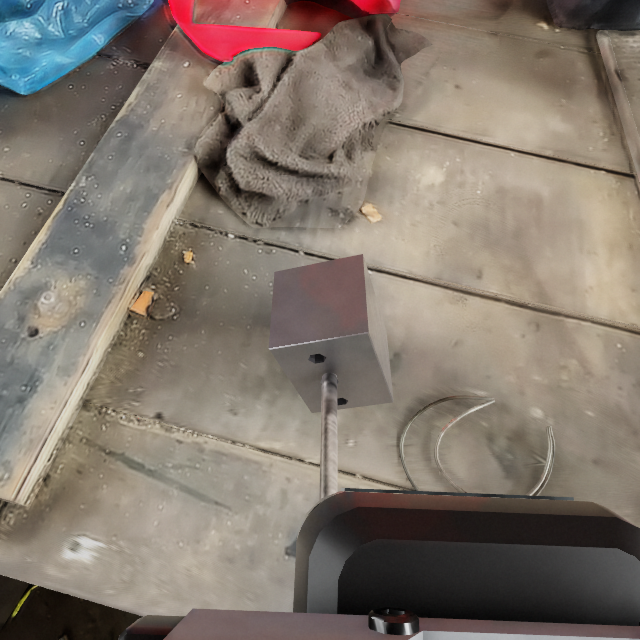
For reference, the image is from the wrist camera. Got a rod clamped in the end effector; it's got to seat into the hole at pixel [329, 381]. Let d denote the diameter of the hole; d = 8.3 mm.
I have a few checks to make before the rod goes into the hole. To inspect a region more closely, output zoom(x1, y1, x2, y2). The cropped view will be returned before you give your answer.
zoom(270, 360, 370, 460)
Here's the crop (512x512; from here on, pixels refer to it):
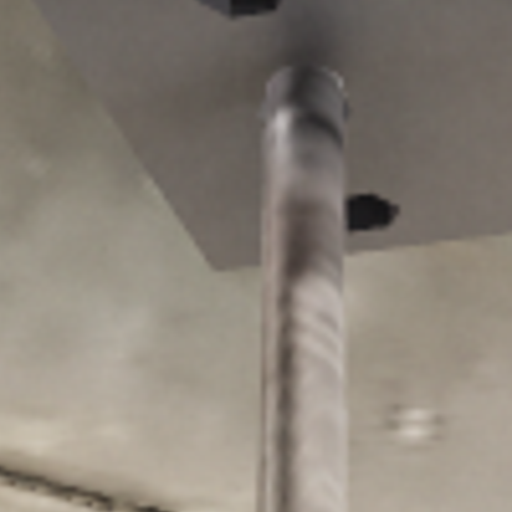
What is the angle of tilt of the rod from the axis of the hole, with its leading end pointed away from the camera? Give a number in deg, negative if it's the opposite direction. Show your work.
If it were straight, the rod would be seen about 59° from end-on
It's seen about 55° from end-on
Its rear end leans 59 - 55 = 4° towards the camera, so its leading end points away from the camera
Answer: 4
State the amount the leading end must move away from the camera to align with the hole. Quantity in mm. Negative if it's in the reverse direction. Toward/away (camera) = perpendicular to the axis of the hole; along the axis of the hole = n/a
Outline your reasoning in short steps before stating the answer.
Leading end at (305, 87), hole at (304, 110)
Gap along the axis ≈ 2.1 mm
Pushed straight in, it lands at (304, 67)
Its miss has a component of 43.4 px towards the camera
Scale that way ≈ 5.73 px/mm
Offset = 43.4 / 5.73 = 7.6 mm
Answer: 7.6
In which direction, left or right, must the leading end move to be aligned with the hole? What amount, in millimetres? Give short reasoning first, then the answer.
Leading end at (305, 87), hole at (304, 110)
Gap along the axis ≈ 2.1 mm
Pushed straight in, it lands at (304, 67)
Its miss has a component of 0.9 px right
Scale that way ≈ 11.21 px/mm
Offset = 0.9 / 11.21 = 0.1 mm
Answer: 0.1 mm left
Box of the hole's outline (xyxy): [258, 87, 350, 133]
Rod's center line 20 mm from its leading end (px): (303, 287)
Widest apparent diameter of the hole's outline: 92 px
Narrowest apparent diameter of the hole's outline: 45 px
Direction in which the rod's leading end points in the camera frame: [0.02, -0.74, 0.67]
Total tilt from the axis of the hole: 5°
